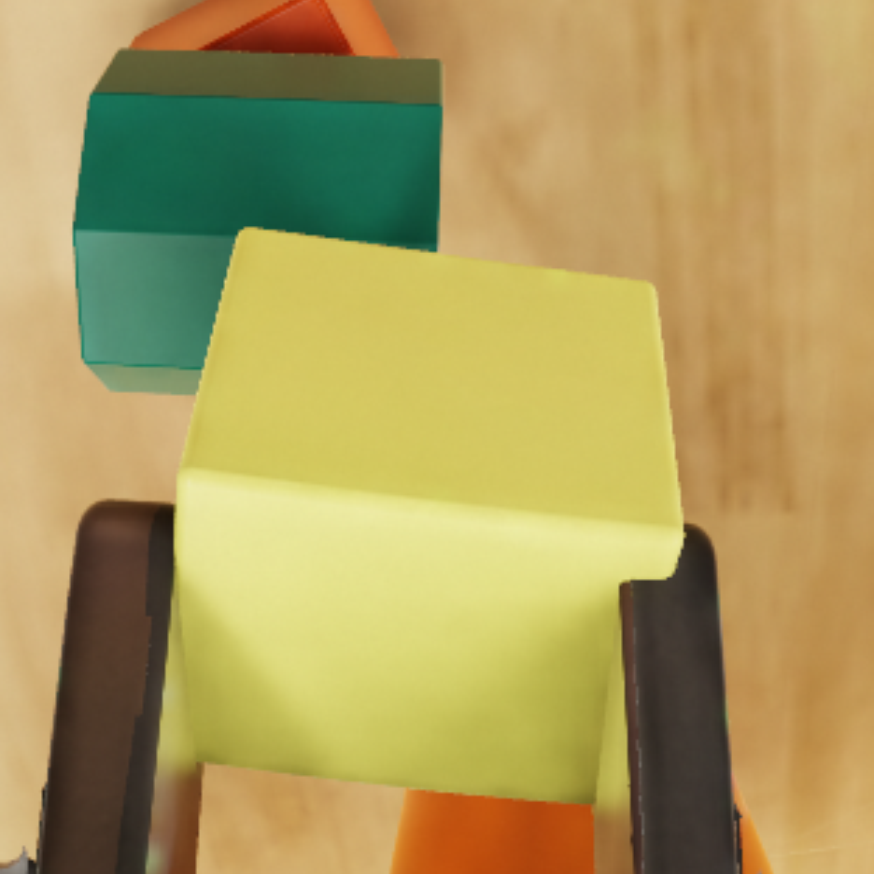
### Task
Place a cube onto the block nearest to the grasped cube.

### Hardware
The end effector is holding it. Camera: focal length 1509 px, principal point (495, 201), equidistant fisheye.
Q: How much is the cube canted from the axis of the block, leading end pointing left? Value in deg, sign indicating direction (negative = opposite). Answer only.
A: -0.4
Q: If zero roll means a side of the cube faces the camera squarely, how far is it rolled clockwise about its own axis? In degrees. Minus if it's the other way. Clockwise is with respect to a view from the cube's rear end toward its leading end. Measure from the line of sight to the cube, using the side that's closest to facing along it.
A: 5.7
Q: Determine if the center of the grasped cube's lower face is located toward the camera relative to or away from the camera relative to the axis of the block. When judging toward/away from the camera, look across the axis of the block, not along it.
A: Toward
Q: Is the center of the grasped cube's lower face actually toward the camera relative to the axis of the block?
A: Yes
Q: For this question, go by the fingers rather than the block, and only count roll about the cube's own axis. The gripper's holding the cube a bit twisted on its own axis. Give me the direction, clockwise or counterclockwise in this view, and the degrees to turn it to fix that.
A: Counterclockwise, 6.6°
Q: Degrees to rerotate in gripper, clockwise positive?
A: -6.6°
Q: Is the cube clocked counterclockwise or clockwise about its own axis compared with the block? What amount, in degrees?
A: 5.4° clockwise
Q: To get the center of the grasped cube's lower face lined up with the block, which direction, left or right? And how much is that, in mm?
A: 16.9 mm left
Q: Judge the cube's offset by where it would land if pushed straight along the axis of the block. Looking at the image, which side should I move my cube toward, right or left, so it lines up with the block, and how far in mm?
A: Left, 16.9 mm
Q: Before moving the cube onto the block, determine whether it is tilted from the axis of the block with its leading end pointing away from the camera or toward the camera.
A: Toward
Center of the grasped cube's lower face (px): (423, 404)
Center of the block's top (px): (254, 307)
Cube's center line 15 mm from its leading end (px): (419, 511)
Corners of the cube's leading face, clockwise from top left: (239, 220), (656, 277), (586, 562), (214, 516)
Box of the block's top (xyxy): [71, 223, 441, 386]
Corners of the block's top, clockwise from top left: (71, 223), (441, 242), (433, 386), (80, 367)
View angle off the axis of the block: 28.8°
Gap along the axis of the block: 28.3 mm
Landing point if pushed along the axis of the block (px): (427, 258)
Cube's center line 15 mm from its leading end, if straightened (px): (421, 506)
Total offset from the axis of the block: 18.9 mm
